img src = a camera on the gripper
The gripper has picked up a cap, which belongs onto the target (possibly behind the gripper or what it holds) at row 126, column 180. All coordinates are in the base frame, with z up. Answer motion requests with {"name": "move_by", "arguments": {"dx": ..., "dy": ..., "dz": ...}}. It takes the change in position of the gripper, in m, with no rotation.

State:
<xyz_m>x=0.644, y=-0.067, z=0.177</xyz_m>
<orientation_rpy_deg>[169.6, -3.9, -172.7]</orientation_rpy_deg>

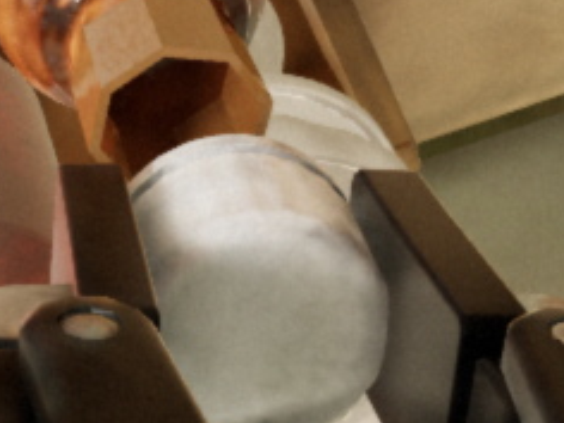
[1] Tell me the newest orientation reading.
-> [169.6, -3.9, -172.7]

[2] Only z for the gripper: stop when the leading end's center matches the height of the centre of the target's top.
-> {"name": "move_by", "arguments": {"dx": 0.000, "dy": 0.000, "dz": -0.023}}
